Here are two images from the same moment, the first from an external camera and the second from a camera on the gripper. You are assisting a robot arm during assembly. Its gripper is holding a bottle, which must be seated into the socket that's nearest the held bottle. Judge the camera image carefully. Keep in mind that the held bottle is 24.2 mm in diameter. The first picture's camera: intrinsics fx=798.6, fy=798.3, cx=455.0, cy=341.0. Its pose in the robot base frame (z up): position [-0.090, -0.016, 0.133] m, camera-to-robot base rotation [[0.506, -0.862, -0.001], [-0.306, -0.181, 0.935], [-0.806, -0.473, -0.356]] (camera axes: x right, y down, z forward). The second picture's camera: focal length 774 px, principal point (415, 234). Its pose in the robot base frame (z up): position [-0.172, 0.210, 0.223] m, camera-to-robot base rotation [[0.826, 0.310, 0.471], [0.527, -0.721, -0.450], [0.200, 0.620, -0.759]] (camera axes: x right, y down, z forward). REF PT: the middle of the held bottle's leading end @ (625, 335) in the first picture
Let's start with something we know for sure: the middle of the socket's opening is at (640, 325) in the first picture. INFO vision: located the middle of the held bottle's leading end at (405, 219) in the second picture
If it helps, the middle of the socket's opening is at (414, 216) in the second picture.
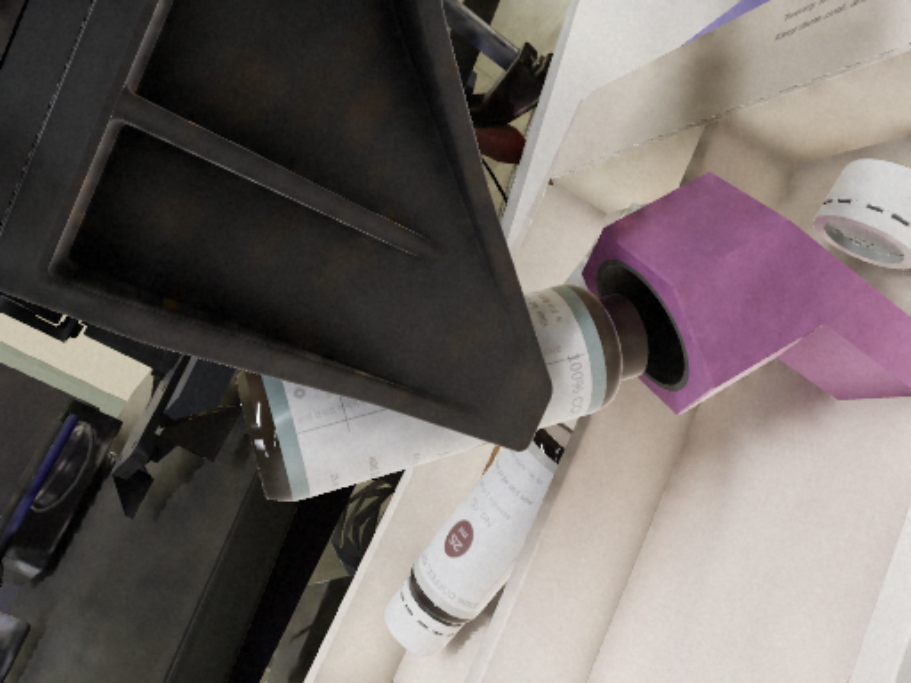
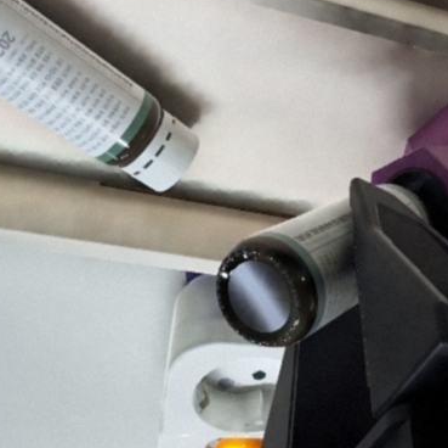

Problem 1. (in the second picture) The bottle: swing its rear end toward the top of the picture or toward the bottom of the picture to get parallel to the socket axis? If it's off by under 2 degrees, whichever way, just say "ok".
up
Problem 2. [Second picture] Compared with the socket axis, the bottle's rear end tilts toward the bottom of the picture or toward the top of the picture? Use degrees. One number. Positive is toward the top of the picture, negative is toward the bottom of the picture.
-10
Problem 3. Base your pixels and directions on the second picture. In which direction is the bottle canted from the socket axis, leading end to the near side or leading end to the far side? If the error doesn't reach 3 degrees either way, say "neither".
far side
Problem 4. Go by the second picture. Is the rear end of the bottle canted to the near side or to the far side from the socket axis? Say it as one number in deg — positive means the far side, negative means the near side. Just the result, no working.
-10
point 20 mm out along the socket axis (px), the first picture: (551, 376)
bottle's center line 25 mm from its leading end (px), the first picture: (502, 368)
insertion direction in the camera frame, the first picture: [0.86, -0.47, 0.19]
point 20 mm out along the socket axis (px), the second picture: (370, 220)
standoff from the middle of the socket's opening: 3.9 mm
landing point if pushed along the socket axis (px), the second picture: (413, 218)
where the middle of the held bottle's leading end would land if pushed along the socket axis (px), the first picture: (642, 325)
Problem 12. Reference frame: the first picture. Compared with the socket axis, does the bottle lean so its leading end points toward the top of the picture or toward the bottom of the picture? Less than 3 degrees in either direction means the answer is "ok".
down
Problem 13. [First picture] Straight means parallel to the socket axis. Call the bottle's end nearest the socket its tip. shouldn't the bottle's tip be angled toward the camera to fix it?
yes
